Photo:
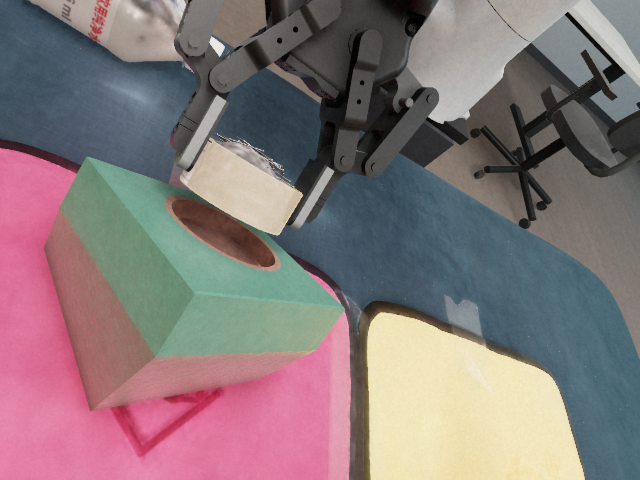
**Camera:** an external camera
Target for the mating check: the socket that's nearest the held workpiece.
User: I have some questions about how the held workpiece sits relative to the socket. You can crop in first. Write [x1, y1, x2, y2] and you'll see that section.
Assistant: [80, 120, 320, 360]
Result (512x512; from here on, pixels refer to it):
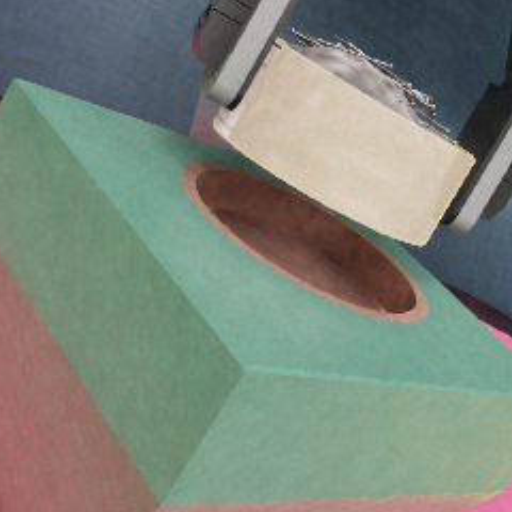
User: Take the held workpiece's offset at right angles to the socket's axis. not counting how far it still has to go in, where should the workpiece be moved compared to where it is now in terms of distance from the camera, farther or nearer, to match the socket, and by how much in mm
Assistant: nearer, 4 mm
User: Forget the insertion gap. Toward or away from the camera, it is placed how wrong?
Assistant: Too far away from the camera
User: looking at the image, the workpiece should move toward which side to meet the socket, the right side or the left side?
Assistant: the right side
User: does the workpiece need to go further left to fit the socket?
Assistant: no
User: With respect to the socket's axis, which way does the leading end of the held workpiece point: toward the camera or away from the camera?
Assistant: Toward
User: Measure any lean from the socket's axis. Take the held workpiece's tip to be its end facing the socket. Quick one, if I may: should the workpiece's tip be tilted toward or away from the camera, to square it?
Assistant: Away
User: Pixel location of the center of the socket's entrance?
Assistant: (310, 239)
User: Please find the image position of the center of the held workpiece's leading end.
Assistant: (321, 184)
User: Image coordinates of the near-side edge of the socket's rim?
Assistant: (290, 274)
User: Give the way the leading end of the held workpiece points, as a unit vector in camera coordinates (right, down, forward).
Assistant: [-0.52, 0.85, 0.09]
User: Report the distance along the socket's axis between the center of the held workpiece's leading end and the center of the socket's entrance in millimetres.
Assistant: 12 mm
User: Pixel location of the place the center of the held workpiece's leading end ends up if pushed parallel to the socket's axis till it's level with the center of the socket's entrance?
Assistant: (296, 225)
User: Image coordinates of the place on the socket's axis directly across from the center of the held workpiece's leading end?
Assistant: (336, 198)
